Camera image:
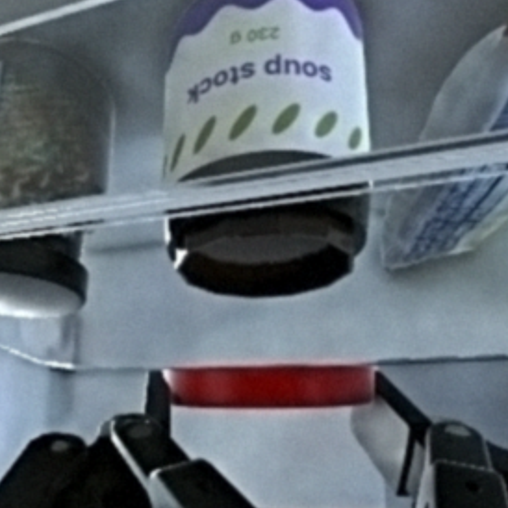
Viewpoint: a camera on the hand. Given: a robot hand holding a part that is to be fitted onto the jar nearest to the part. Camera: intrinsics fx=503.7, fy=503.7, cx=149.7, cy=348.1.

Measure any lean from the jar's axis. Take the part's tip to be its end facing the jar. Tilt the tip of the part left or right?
Right
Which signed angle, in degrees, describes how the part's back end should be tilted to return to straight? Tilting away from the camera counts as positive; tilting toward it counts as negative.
-10°
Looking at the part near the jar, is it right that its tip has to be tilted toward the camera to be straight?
No
